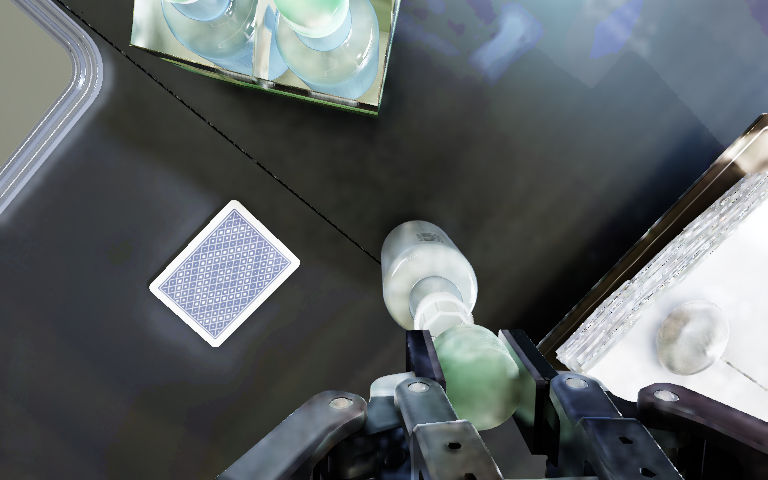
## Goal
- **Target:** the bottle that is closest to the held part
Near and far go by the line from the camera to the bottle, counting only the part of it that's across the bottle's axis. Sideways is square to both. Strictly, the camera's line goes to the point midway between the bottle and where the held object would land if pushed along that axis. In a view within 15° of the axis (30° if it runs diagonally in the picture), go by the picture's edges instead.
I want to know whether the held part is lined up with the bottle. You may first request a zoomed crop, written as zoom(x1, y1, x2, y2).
zoom(390, 220, 580, 410)
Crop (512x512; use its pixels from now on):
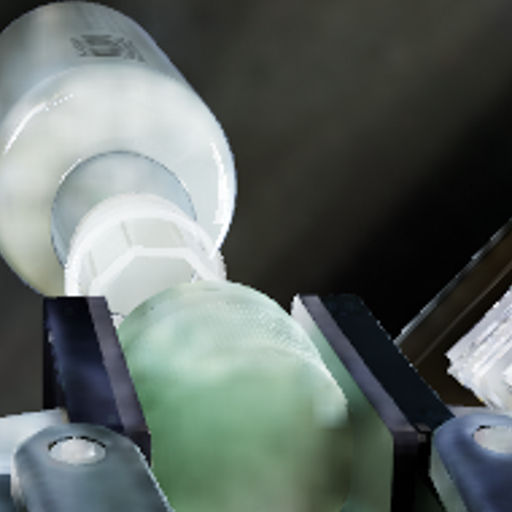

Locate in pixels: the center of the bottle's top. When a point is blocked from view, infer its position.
(156, 312)

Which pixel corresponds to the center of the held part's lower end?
(203, 380)

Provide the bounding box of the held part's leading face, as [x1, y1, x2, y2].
[98, 279, 308, 477]

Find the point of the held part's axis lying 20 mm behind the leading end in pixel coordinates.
(243, 463)

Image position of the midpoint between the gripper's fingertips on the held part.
(197, 375)

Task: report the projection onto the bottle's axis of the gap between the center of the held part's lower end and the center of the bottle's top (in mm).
36 mm

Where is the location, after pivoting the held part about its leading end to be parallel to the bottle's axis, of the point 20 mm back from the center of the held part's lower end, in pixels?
(236, 457)

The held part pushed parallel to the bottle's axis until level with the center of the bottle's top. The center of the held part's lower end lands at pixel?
(161, 279)

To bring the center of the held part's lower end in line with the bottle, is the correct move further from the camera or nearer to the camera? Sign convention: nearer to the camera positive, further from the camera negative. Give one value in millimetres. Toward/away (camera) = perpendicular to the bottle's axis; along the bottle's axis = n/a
-4

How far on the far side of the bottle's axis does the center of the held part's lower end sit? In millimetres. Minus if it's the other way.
-4

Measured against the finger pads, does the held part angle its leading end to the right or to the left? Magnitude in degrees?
left, 1°

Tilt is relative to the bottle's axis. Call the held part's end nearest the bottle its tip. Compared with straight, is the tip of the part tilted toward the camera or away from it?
The tip is tilted 3° toward the camera.

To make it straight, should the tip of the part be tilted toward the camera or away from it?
The tip should be tilted 3° away from the camera.

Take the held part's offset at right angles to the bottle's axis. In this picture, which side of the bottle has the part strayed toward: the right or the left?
It has strayed toward the right.

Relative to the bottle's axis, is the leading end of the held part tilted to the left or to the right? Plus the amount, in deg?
left, 1°

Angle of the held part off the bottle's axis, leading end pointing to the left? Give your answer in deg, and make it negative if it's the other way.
1
